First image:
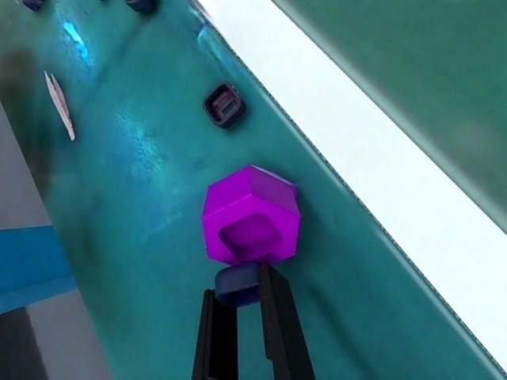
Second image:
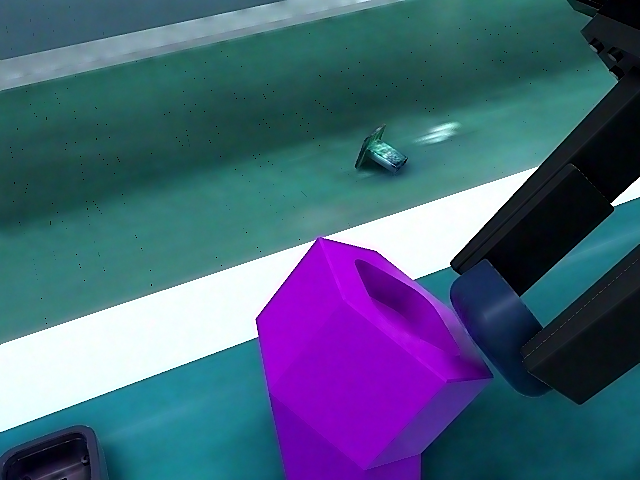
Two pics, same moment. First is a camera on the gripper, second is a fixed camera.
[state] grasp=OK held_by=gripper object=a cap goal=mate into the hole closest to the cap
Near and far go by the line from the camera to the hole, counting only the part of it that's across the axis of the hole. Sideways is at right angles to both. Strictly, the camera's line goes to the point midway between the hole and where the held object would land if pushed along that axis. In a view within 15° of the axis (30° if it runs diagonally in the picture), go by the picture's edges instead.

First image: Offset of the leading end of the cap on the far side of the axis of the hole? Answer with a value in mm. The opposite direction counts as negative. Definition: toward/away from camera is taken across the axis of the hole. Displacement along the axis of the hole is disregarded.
21.4
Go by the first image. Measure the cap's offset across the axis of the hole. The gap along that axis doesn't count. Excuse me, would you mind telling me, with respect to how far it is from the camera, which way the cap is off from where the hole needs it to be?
Too far from the camera
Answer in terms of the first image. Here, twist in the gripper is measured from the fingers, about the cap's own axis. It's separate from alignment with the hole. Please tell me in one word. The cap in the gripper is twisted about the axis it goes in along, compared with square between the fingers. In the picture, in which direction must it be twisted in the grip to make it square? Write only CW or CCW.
CCW
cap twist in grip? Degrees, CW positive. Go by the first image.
+19°
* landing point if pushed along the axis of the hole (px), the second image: (467, 361)
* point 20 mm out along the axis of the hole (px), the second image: (452, 251)
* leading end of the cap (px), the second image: (481, 346)
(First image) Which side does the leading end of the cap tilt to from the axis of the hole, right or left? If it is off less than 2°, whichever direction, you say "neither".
left
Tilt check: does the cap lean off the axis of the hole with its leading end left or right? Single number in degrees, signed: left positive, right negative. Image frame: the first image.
8
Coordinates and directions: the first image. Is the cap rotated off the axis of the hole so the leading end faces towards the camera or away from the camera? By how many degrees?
towards, 14°
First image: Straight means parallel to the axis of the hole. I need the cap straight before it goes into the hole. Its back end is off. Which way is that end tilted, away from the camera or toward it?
Away from the camera.
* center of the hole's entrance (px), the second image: (406, 305)
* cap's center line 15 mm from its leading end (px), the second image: (528, 313)
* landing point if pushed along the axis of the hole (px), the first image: (243, 263)
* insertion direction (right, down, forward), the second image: [-0.58, 0.76, 0.30]
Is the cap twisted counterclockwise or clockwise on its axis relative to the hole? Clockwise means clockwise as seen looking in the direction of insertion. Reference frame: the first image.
clockwise
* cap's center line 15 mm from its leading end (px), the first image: (247, 296)
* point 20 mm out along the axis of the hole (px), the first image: (252, 267)
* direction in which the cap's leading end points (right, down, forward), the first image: [-0.18, -0.73, 0.66]
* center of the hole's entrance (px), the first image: (251, 238)
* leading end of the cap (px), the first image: (243, 270)
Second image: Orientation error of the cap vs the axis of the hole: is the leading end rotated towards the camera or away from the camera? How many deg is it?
towards, 11°
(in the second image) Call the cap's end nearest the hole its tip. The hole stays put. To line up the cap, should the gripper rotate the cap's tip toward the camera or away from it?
Rotate the tip 11° away from the camera.
